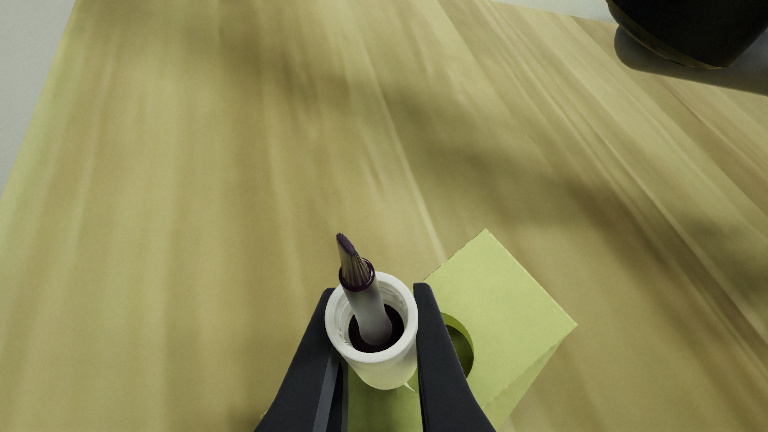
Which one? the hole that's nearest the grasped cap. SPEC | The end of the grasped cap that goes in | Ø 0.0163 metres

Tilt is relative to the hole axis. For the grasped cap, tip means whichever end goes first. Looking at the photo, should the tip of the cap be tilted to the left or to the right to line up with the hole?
To the right.
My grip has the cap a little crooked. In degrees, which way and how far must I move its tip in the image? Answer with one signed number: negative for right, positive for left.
-3.9°
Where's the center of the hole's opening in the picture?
(432, 352)
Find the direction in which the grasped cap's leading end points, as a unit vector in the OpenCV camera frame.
[0.07, 0.39, 0.92]
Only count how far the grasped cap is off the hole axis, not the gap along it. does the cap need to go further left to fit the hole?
no
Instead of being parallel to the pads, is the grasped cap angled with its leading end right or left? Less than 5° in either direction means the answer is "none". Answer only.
none
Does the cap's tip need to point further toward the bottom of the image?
No
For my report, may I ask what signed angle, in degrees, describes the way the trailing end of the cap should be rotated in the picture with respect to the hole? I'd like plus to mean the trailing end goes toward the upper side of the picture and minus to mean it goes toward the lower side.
-4.4°
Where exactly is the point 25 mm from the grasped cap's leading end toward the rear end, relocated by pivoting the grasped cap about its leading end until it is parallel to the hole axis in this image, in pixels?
(369, 343)
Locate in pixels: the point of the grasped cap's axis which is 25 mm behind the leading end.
(377, 334)
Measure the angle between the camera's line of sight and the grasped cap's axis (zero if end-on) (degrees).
10.8
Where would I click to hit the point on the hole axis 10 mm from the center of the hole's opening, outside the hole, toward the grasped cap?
(429, 347)
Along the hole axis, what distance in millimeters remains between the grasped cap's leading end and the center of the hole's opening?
Hard to tell from nearly end-on: roughly 0 to 8 mm. A side view would help.
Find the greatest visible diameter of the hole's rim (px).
85
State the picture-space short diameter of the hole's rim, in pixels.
83
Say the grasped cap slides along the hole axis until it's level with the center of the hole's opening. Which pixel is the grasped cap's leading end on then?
(387, 357)
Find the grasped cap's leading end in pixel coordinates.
(385, 356)
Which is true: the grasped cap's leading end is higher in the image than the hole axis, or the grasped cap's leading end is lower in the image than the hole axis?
lower
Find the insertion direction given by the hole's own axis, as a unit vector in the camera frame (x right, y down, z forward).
[0.14, 0.32, 0.94]
